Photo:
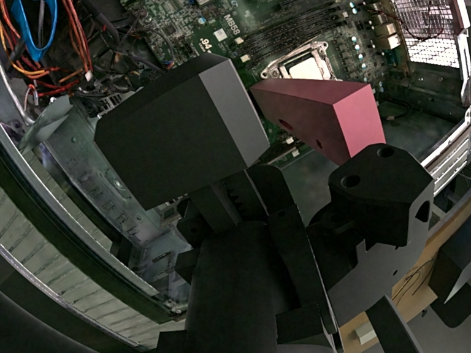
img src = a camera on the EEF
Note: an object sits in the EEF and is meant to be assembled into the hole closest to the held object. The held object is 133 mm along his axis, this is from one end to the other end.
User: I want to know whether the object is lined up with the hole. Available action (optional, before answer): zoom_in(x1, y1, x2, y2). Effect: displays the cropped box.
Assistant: zoom_in(220, 80, 320, 180)
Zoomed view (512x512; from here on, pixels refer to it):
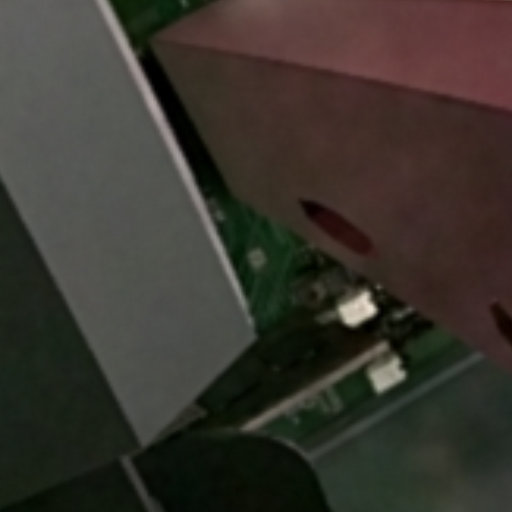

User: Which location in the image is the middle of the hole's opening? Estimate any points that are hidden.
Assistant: (336, 227)

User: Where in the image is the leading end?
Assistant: (344, 324)

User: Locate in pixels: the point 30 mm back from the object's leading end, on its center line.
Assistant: (202, 409)

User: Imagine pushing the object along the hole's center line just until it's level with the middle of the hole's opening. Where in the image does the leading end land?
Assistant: (378, 304)

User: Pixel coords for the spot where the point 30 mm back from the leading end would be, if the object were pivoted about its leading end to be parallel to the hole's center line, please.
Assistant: (200, 410)

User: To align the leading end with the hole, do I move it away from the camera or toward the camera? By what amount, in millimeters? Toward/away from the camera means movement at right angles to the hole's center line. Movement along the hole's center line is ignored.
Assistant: Can't tell exactly from this view: probably between 7.0 mm toward and 4.0 mm away. A closer look or another angle would help.

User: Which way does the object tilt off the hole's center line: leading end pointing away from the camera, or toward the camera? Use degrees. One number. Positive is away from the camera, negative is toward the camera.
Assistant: +8

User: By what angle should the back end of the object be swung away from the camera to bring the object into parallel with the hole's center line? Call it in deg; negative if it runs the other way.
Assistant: +8

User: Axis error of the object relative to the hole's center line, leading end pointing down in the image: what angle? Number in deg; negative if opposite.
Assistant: 0
